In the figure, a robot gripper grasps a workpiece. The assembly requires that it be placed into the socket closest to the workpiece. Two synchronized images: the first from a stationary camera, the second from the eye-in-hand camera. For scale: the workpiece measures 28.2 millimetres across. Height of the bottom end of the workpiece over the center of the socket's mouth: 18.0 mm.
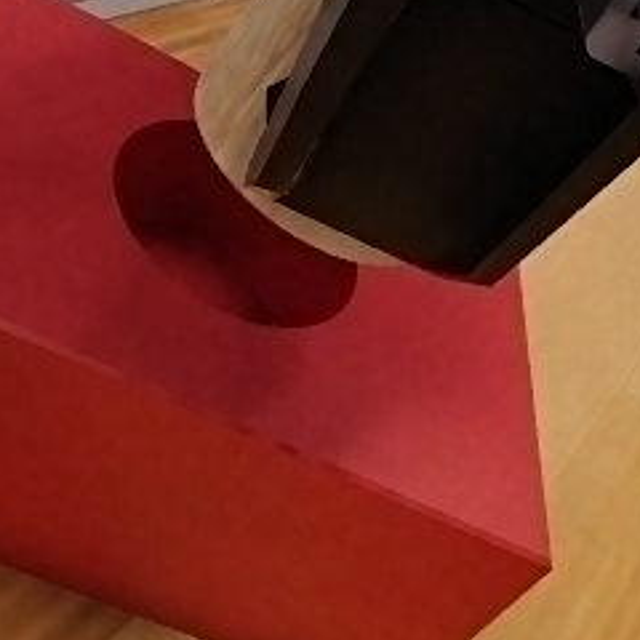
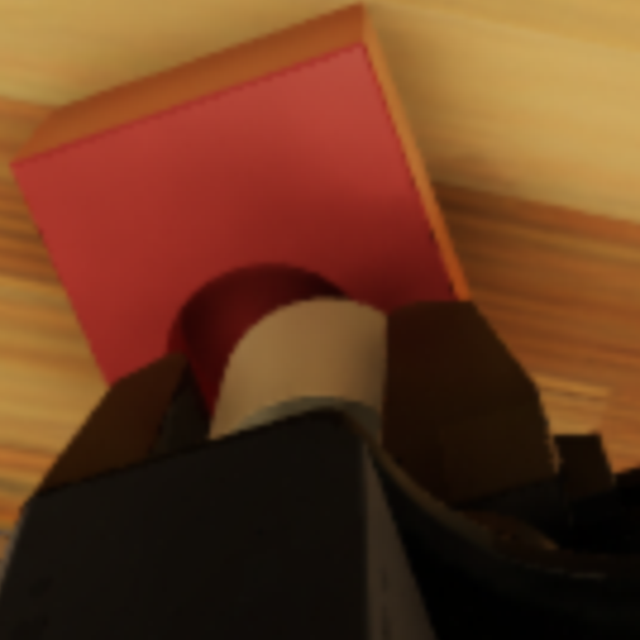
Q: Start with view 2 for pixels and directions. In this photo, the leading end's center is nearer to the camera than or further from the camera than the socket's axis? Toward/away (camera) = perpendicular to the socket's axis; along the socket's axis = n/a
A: Nearer
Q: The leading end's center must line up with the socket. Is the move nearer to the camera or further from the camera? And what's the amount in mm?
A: 4.3 mm further
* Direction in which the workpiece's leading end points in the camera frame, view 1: [-0.55, 0.69, 0.46]
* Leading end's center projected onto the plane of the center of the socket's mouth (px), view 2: [331, 340]
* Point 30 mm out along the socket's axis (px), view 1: [384, 21]
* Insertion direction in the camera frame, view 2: [-0.04, -0.25, 0.97]
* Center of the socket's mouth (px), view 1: [240, 217]
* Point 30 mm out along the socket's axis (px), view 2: [255, 463]
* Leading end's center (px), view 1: [319, 158]
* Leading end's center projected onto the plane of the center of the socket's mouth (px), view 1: [232, 274]
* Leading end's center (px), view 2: [328, 395]
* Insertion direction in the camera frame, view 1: [-0.54, 0.69, 0.47]
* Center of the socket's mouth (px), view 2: [270, 362]
